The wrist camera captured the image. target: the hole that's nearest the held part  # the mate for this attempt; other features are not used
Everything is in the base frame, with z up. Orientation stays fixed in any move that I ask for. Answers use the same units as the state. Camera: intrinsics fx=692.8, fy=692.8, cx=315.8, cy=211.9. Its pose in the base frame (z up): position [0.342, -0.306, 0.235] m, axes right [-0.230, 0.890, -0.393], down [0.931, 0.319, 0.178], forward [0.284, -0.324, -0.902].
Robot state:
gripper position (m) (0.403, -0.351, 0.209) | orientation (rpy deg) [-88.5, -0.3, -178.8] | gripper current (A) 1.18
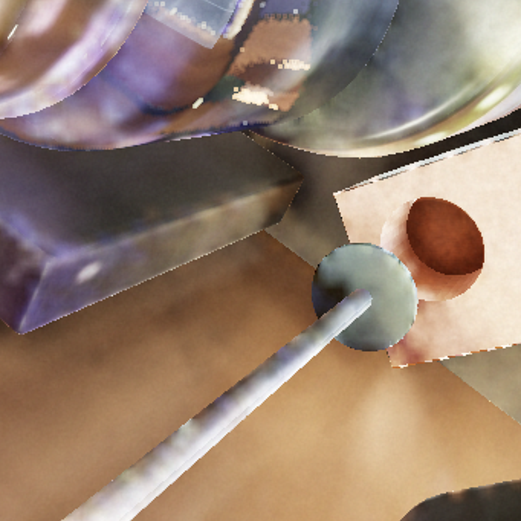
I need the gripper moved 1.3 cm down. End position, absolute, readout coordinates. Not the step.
(0.403, -0.351, 0.196)
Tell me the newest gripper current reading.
1.18 A
